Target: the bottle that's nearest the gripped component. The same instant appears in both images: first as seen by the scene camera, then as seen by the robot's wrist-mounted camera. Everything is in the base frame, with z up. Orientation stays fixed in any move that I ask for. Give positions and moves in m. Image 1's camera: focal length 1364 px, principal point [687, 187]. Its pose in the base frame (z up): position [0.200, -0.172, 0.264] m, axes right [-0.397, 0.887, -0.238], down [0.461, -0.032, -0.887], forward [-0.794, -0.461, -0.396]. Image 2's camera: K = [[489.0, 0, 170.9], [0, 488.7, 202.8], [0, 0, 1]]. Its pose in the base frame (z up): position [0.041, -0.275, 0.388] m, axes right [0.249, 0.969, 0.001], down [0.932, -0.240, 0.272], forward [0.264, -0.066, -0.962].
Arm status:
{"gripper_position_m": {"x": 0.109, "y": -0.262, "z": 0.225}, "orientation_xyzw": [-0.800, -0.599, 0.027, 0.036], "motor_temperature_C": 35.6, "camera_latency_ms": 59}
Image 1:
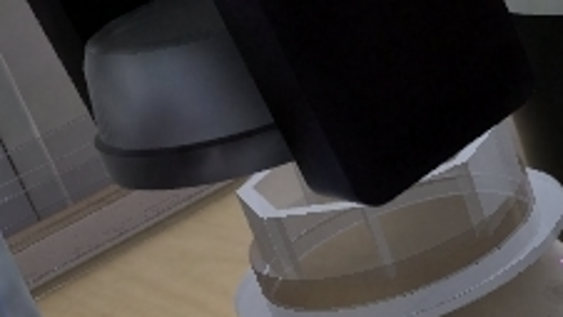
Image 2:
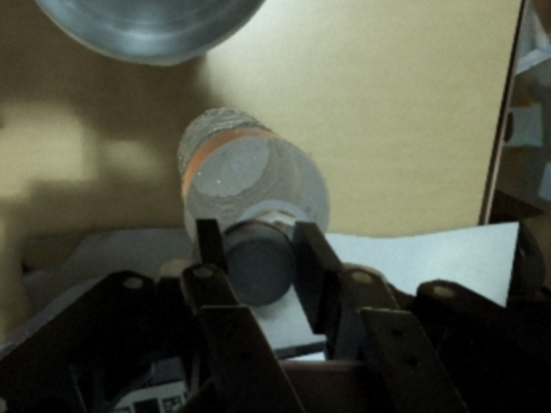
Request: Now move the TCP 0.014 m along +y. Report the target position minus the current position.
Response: {"x": 0.000, "y": 0.014, "z": 0.000}
